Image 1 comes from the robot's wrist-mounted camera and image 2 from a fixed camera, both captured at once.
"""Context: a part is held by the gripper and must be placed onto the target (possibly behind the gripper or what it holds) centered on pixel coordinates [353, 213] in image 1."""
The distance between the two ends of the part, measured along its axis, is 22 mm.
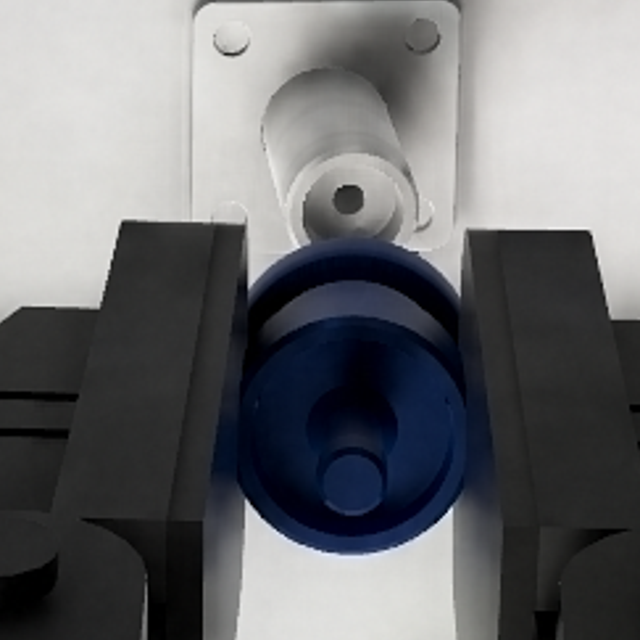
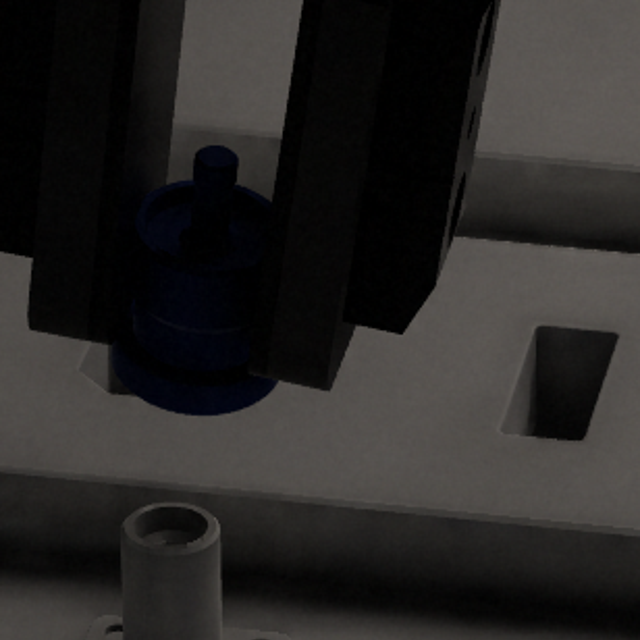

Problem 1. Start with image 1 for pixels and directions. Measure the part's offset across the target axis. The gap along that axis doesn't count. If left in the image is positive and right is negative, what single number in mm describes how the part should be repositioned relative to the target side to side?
-2.5 mm
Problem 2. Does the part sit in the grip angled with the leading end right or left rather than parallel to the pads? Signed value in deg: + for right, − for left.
0
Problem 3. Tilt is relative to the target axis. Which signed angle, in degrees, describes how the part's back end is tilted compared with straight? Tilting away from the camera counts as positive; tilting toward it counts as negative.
-9°
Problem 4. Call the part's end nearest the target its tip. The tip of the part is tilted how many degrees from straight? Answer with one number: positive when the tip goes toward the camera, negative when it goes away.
-9°
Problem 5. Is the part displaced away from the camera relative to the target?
Yes
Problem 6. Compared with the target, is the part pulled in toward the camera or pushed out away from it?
Pushed out
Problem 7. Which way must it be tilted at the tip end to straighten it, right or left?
left
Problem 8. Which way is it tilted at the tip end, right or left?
right
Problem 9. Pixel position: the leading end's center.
(351, 356)
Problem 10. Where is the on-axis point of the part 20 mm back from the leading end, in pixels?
(352, 472)
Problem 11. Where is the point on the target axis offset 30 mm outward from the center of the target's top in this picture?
(422, 426)
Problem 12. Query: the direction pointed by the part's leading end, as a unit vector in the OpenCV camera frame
[-0.02, -0.19, 0.98]
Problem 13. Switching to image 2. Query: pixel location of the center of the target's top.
(170, 525)
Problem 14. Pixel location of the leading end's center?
(195, 365)
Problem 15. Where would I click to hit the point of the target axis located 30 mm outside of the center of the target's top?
(164, 209)
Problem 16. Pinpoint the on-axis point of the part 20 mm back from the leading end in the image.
(215, 172)
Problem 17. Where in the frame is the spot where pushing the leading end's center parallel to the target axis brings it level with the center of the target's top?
(198, 508)
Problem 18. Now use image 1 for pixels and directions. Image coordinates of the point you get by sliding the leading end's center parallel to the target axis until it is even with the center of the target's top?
(324, 262)
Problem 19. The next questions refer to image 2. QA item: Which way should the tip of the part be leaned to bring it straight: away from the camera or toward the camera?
The tip should be leaned 9° toward the camera.
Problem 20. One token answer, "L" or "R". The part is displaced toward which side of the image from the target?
R
